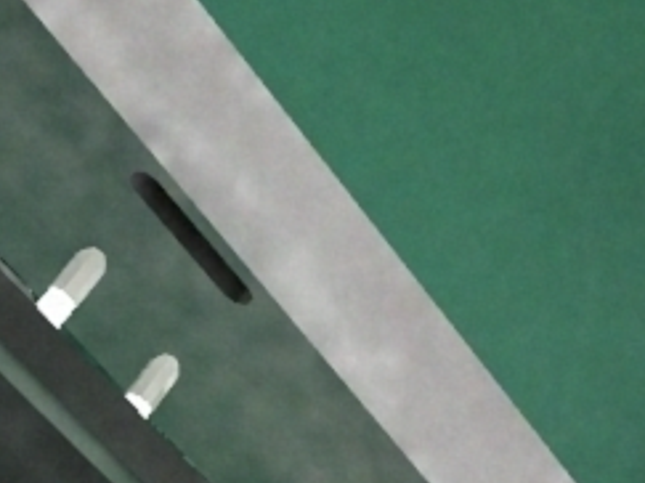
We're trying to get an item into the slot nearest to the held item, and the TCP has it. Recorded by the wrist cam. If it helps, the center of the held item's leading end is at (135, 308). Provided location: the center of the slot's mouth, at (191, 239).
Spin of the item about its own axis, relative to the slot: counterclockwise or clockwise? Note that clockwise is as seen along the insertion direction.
clockwise

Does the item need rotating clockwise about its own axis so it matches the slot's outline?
no

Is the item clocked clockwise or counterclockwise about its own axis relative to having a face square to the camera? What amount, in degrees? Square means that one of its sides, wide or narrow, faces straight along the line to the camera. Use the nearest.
33.8° clockwise

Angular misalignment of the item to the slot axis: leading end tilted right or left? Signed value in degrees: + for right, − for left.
-2.0

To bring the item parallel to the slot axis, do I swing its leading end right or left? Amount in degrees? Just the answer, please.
2.0° right

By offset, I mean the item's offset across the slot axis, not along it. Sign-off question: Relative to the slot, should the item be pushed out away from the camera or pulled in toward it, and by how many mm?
Out away from the camera, 6.9 mm

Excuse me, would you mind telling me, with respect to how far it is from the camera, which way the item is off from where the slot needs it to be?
Too near the camera

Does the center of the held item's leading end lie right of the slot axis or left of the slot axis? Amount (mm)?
0.2 mm right

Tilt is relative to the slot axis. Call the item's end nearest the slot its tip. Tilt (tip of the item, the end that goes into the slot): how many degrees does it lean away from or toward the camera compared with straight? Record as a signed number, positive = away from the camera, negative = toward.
2.6°

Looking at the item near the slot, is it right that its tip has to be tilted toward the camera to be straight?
Yes

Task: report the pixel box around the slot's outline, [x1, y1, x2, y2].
[129, 171, 253, 304]

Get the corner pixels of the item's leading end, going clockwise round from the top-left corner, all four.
(79, 243), (101, 243), (188, 370), (166, 368)

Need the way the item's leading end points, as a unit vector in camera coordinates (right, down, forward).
[0.55, -0.73, 0.40]

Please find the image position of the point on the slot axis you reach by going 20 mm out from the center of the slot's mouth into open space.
(99, 349)

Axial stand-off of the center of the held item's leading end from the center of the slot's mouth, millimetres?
15.9 mm

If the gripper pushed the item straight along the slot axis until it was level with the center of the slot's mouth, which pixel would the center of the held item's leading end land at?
(210, 220)
